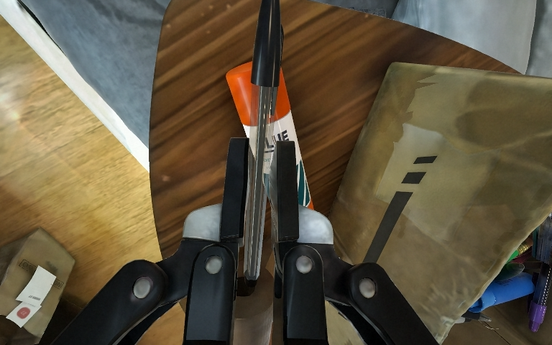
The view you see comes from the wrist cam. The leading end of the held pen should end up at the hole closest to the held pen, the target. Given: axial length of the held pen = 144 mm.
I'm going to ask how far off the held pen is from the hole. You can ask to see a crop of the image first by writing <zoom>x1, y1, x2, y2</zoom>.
<zoom>200, 230, 300, 330</zoom>
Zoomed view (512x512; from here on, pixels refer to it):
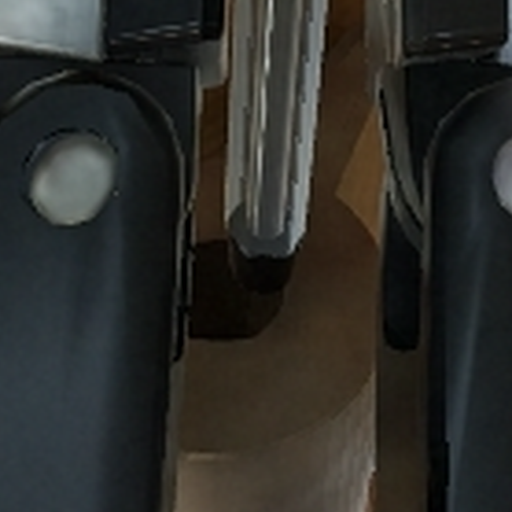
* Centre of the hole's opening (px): (219, 289)
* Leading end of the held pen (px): (261, 273)
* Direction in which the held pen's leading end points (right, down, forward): [-0.10, 0.83, 0.55]
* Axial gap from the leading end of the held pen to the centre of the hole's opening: 1.1 mm
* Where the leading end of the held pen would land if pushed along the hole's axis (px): (261, 280)
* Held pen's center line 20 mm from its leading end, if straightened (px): (270, 145)
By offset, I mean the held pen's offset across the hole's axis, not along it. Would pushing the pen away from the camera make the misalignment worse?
Yes
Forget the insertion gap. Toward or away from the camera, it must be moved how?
Toward the camera
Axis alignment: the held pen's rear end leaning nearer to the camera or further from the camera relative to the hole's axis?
Nearer
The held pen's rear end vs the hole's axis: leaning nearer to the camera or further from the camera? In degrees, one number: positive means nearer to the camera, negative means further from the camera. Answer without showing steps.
+7
